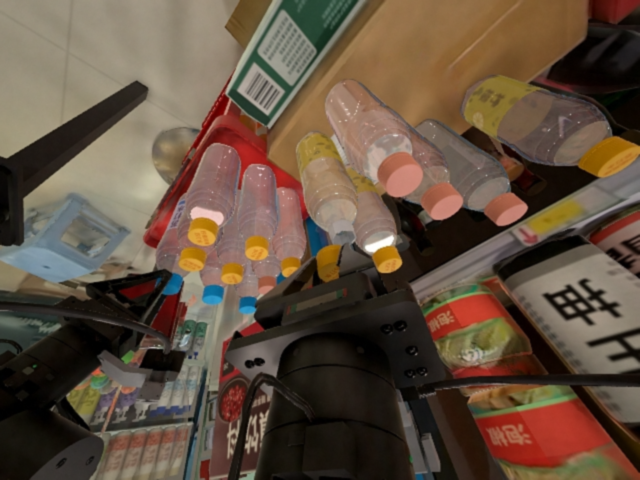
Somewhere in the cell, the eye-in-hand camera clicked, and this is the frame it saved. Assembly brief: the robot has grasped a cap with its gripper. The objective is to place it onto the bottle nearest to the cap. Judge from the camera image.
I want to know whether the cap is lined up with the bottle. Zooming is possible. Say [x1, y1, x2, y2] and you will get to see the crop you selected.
[280, 200, 380, 300]
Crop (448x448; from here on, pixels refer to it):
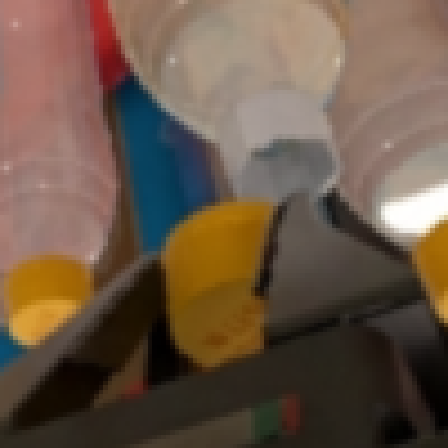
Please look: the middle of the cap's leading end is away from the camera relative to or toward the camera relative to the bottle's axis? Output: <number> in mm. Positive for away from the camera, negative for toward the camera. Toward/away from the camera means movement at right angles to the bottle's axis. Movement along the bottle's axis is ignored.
-3.8
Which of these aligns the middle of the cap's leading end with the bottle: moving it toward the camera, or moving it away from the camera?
Away
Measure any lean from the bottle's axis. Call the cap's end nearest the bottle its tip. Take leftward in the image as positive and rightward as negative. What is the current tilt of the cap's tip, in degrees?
-5°
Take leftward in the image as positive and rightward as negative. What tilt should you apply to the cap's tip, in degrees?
5°
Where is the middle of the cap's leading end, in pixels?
(239, 254)
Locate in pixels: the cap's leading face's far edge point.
(254, 299)
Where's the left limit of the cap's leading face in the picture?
(165, 270)
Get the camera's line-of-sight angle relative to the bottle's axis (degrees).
50°
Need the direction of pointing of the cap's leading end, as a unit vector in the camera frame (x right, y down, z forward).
[-0.06, -0.70, 0.71]
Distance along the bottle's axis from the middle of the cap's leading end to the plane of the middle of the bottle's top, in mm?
20.0 mm
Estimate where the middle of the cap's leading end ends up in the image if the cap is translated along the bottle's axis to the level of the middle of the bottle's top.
(221, 181)
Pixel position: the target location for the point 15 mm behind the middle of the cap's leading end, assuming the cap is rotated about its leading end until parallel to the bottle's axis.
(255, 314)
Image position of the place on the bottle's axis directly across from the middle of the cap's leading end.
(309, 246)
